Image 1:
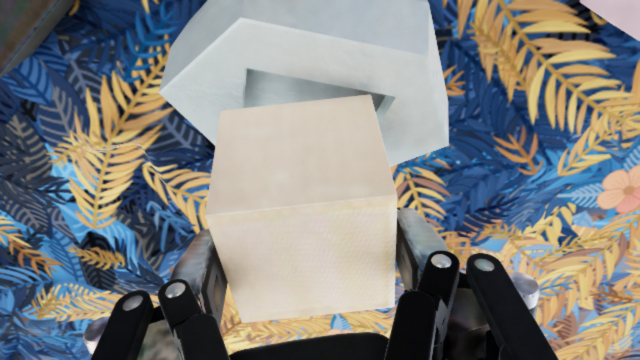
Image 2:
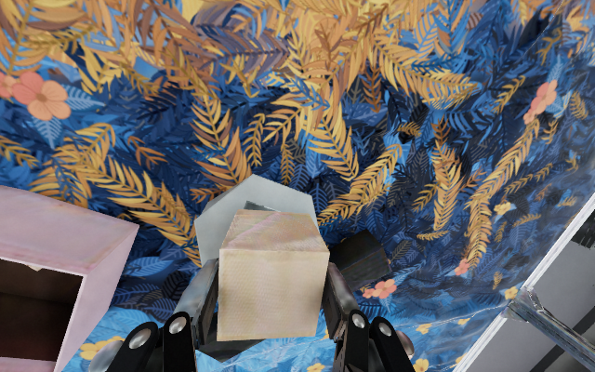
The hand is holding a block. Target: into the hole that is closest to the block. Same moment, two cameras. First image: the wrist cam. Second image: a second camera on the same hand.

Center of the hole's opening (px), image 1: (309, 121)
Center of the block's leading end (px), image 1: (303, 160)
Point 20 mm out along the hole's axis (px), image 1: (304, 160)
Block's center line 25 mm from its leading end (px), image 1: (306, 200)
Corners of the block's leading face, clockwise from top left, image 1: (220, 109), (370, 93), (373, 202), (248, 215)
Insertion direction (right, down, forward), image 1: [0.10, -0.91, 0.41]
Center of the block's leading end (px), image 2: (271, 243)
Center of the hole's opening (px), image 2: (266, 240)
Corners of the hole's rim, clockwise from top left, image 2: (246, 200), (302, 218), (286, 280), (222, 266)
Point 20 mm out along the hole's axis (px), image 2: (271, 243)
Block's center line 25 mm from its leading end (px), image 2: (271, 261)
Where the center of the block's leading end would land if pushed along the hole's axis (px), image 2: (266, 240)
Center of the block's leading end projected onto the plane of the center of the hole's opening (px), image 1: (308, 121)
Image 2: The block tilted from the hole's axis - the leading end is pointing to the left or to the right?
Right
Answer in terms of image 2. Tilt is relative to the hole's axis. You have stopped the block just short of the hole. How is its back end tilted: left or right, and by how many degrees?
Left, 11°
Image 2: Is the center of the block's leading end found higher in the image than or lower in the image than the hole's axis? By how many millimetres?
0.2 mm lower
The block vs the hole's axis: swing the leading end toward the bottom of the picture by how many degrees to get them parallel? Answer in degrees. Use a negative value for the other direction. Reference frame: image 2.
23
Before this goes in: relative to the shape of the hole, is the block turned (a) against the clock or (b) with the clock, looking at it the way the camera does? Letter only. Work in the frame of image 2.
a
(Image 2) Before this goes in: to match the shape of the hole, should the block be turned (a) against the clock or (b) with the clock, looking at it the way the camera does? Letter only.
b
